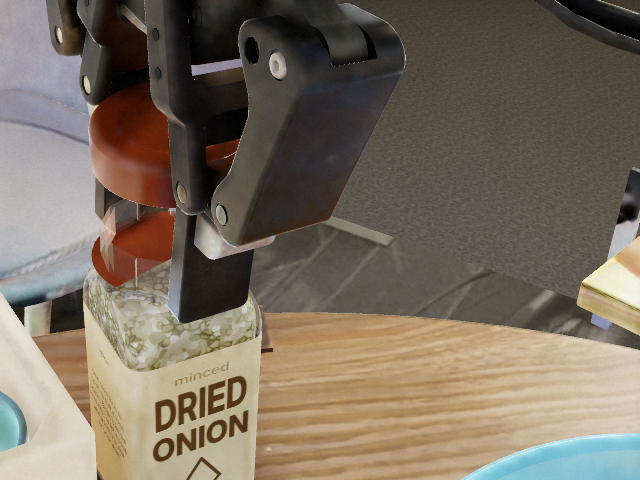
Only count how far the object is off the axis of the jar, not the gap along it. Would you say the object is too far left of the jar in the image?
No
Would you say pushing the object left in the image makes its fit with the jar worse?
No
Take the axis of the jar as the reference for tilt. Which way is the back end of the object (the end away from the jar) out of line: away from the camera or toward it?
Toward it
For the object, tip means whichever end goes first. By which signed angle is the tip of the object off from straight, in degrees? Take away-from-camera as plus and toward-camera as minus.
+4°
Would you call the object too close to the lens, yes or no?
No
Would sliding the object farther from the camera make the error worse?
Yes
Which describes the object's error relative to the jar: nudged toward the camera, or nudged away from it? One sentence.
It's nudged away from the camera.
